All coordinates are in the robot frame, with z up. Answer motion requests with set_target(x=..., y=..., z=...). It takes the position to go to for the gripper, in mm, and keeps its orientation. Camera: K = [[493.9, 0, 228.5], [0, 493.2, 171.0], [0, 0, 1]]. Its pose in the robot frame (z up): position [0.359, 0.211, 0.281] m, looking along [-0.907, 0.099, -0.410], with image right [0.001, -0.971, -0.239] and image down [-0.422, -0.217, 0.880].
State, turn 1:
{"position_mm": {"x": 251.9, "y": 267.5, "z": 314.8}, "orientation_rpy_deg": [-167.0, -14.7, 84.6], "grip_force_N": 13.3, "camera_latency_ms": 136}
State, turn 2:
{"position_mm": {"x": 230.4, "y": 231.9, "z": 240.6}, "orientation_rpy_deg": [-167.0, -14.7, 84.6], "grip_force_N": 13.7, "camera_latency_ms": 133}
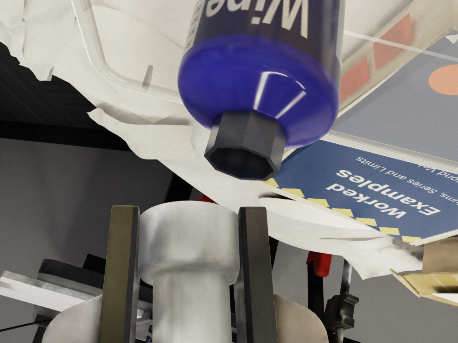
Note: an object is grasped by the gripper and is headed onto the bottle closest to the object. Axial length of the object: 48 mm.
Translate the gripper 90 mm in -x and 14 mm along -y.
set_target(x=140.4, y=217.9, z=240.6)
